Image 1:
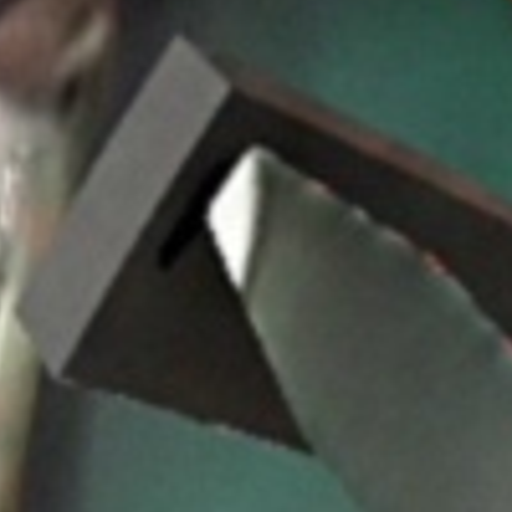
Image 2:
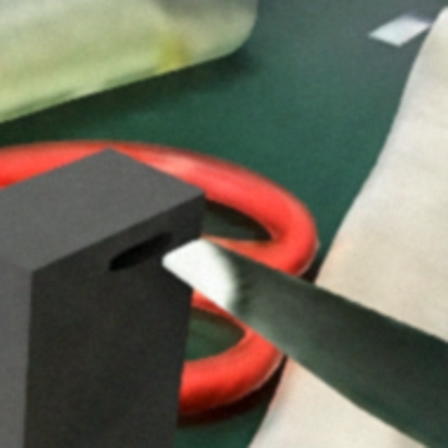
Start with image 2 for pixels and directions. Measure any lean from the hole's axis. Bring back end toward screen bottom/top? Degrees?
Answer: Toward screen top, 3°
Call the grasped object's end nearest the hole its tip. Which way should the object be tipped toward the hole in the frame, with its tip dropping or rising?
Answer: dropping
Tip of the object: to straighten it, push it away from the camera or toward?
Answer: Away
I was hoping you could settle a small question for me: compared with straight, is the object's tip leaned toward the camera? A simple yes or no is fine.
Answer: Yes
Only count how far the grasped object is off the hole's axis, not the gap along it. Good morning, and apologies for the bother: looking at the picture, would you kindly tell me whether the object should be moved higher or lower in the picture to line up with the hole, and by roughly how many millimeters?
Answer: Lower, by 2 mm
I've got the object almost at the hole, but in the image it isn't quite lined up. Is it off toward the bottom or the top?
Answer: top
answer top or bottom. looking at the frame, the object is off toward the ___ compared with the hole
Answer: top
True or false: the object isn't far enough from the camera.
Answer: False
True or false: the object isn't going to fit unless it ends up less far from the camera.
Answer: True
